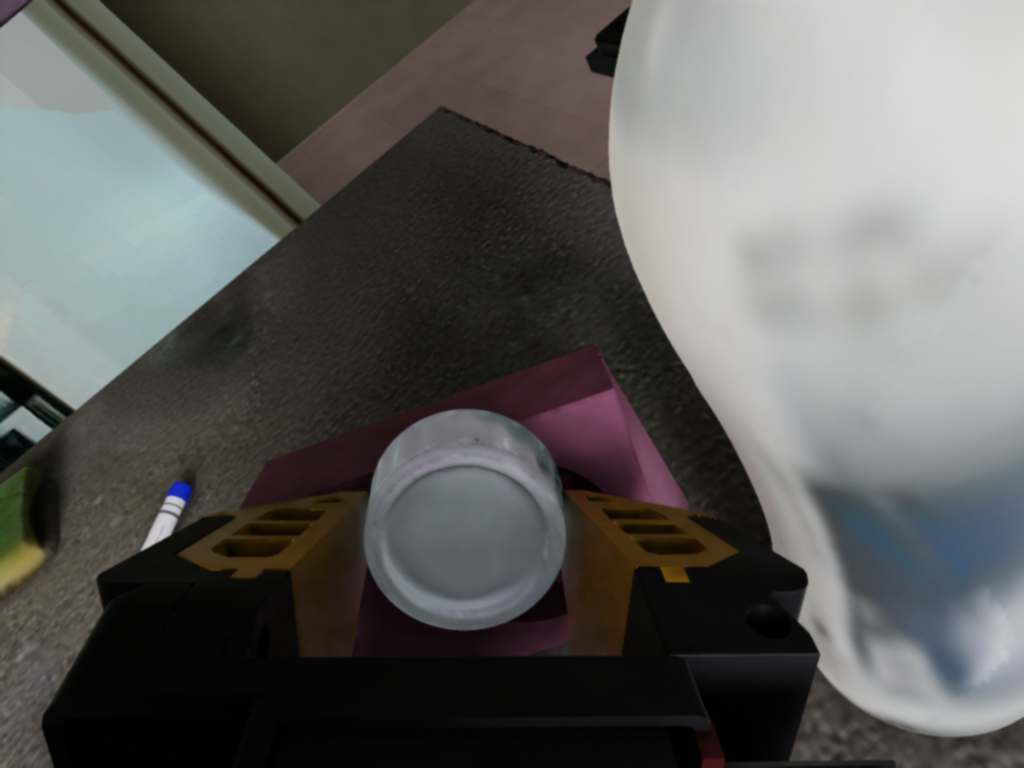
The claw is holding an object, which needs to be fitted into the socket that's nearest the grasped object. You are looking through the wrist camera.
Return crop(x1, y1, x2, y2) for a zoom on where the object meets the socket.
crop(150, 110, 750, 710)
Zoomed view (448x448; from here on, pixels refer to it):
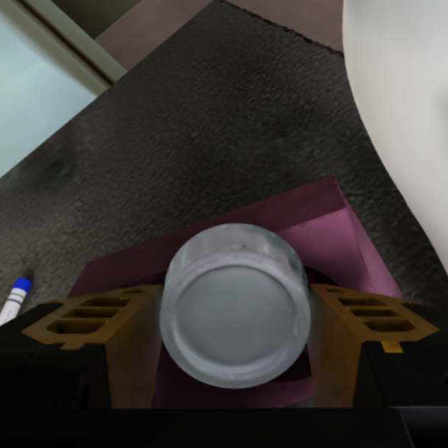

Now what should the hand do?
Swing the object's rear end 8 deg away from the viewer, pivoting on its leading end. Shift the object 14.5 mm to the right and 19.5 mm away from the viewer. Then guide it straight in.

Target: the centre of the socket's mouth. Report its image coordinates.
(281, 326)

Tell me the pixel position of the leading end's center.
(236, 290)

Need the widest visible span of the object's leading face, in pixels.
143 px

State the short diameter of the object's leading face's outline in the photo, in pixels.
131 px

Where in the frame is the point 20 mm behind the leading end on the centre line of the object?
(235, 319)

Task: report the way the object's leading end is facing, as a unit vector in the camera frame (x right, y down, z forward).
[-0.05, -0.25, 0.97]

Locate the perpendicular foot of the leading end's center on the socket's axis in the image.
(282, 338)

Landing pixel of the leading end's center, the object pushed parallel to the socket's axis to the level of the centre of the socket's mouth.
(237, 279)
